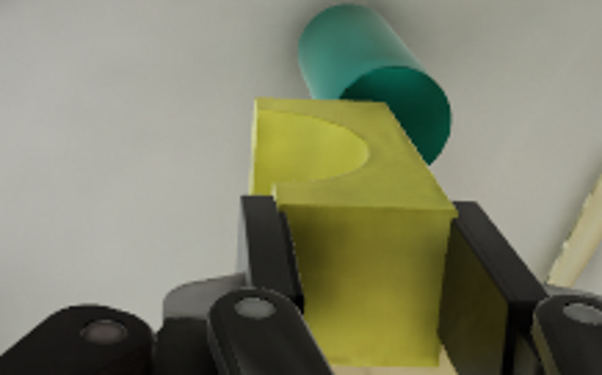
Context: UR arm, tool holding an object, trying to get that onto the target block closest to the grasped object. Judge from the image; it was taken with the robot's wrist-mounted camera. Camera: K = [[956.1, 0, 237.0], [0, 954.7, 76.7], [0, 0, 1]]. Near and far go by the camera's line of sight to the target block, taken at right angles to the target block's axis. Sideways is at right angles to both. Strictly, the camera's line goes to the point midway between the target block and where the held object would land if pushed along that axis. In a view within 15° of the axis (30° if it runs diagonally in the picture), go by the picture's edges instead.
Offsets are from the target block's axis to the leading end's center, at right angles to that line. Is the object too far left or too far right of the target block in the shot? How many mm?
Left, 19 mm
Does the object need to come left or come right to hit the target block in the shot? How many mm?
Right, 19 mm
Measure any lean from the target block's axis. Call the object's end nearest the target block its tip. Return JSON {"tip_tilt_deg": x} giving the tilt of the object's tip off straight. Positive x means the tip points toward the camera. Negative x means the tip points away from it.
{"tip_tilt_deg": -3}
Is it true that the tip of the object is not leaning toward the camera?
Yes
